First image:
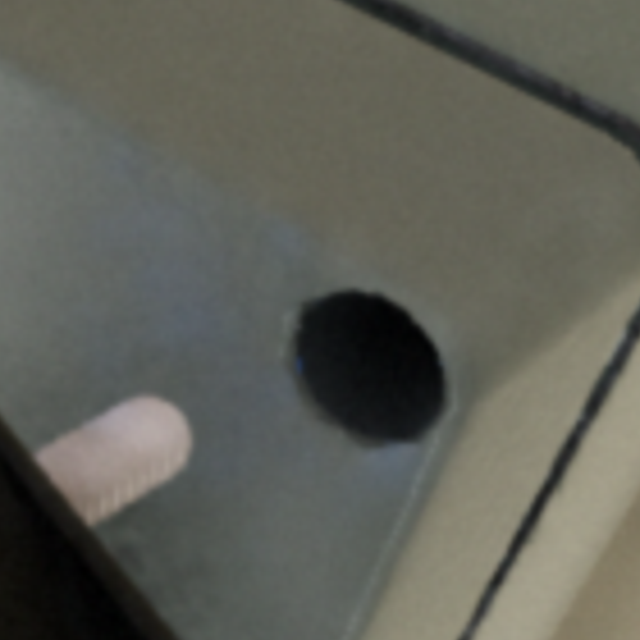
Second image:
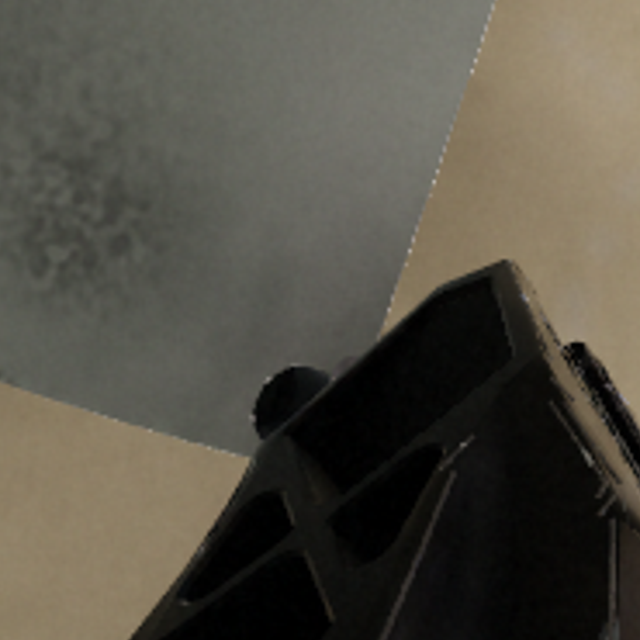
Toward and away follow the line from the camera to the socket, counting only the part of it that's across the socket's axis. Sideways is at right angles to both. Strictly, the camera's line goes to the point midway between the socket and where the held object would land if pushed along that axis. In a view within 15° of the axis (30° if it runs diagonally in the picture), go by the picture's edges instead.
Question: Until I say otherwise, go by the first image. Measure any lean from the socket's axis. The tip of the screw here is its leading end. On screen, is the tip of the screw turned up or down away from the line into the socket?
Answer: down

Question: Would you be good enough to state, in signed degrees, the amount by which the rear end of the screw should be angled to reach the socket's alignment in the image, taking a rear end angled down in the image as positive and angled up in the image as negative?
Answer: +5°

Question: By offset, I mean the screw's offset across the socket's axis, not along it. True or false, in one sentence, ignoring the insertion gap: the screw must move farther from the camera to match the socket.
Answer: False, it must not move farther from the camera.

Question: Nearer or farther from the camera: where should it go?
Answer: nearer

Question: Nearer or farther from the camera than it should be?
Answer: farther

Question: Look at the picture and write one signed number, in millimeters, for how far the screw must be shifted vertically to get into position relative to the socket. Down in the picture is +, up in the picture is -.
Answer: +3.6 mm
